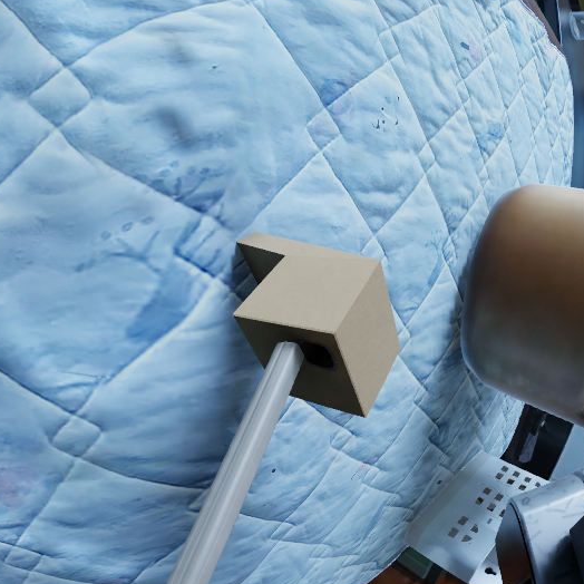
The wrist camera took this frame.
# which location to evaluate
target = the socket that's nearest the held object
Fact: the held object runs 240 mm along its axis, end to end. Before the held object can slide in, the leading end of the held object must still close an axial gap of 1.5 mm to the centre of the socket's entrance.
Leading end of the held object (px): (291, 348)
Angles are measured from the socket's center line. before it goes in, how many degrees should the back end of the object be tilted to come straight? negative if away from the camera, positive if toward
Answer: -5°
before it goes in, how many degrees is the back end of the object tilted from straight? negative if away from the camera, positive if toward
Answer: +5°
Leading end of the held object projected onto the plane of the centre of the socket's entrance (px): (294, 345)
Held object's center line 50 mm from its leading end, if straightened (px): (181, 499)
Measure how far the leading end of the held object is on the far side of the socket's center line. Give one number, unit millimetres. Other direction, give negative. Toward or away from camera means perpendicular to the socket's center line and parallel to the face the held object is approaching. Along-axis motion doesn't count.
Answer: +2
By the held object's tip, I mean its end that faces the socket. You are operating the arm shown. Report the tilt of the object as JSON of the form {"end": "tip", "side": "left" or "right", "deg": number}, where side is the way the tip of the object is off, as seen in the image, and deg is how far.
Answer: {"end": "tip", "side": "left", "deg": 10}
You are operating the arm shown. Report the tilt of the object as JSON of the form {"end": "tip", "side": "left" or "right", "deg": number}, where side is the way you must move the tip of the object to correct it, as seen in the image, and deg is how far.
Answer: {"end": "tip", "side": "right", "deg": 10}
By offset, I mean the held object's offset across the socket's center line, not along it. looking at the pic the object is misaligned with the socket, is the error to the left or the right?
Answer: to the left
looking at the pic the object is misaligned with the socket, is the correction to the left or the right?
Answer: to the right
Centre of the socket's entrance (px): (316, 355)
